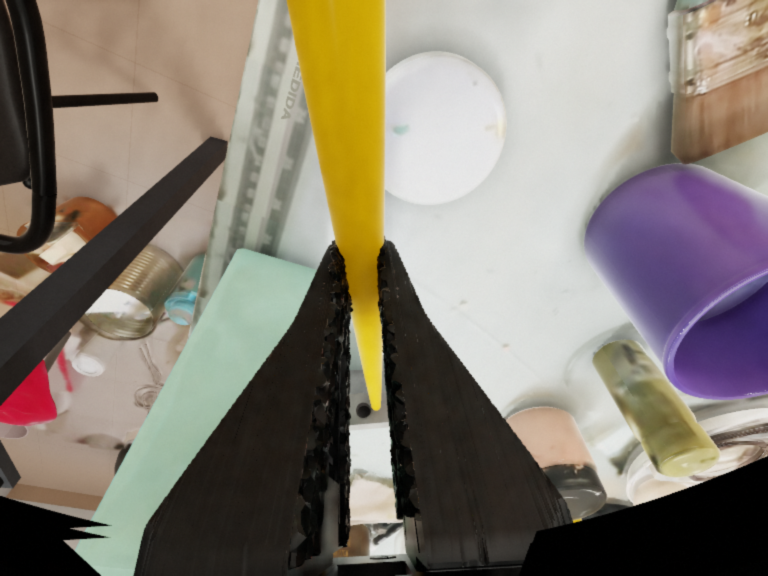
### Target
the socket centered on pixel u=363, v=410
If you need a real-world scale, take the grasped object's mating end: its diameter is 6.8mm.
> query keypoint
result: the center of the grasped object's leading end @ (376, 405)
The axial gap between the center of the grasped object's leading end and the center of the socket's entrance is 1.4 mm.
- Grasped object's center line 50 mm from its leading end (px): (373, 381)
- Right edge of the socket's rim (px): (370, 410)
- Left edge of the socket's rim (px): (355, 410)
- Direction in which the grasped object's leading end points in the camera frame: [0.01, 0.52, 0.85]
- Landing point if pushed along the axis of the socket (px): (376, 405)
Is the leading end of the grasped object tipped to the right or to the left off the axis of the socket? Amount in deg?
Right, 1 deg
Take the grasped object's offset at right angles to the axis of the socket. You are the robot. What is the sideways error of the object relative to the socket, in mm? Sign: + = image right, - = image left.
+8.1 mm
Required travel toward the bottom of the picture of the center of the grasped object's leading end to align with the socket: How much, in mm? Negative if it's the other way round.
2.7
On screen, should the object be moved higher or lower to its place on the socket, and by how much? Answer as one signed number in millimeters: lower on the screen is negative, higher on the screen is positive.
-2.7 mm
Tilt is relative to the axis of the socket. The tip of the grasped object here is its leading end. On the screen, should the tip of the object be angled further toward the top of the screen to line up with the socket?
Yes
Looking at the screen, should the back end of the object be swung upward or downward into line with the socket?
downward
